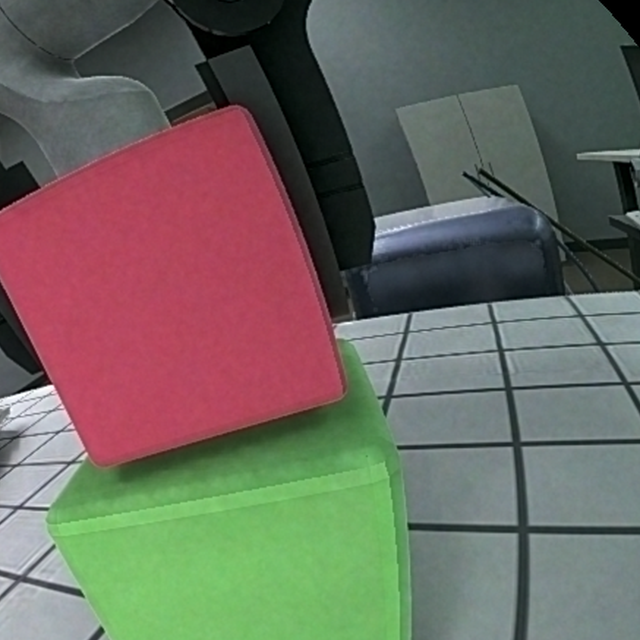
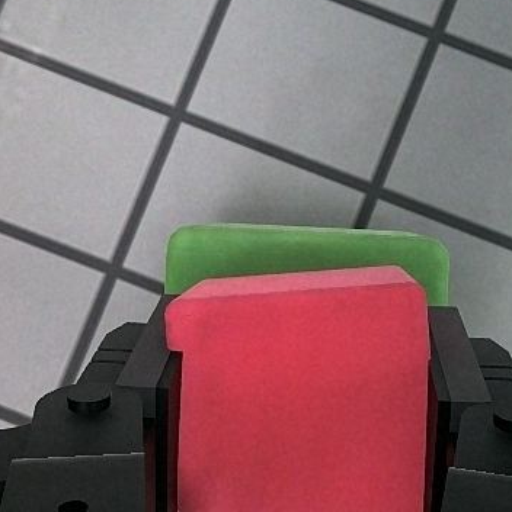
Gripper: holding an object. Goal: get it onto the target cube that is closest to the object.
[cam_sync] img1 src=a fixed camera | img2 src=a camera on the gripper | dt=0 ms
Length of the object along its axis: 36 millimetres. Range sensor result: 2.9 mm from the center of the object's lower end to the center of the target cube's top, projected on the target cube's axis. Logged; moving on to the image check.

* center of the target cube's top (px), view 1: (218, 406)
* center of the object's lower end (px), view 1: (219, 389)
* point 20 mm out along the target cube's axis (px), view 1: (173, 289)
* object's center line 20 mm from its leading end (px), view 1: (171, 270)
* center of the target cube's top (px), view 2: (301, 373)
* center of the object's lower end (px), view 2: (308, 378)
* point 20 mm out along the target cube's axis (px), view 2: (299, 394)
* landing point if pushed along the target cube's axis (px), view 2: (308, 375)
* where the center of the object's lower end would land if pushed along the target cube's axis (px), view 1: (225, 405)
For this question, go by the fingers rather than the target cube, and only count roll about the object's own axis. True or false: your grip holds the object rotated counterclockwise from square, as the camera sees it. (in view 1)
True
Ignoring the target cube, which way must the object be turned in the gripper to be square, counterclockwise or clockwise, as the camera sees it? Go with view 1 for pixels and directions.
It must be turned clockwise in the gripper.
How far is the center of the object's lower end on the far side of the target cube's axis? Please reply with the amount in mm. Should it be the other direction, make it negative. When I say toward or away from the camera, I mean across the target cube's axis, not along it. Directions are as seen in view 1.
-0.6
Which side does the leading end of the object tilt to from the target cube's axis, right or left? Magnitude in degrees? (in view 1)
0°
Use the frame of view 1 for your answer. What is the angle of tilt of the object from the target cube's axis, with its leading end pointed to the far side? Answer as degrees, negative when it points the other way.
+1
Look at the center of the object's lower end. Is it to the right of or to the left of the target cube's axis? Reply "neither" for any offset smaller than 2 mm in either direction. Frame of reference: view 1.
neither
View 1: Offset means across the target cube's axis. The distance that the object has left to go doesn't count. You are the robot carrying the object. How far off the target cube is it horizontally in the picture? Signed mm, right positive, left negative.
+1.0 mm
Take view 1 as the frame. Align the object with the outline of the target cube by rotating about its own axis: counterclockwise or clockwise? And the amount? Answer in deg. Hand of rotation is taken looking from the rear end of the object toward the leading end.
7° clockwise
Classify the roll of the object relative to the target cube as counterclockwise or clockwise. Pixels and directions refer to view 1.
counterclockwise
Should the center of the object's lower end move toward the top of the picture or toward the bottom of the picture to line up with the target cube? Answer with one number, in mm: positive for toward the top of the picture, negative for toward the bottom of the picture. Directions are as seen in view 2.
+0.3
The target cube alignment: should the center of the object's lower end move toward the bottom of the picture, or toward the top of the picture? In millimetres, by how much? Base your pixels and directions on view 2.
0.3 mm up
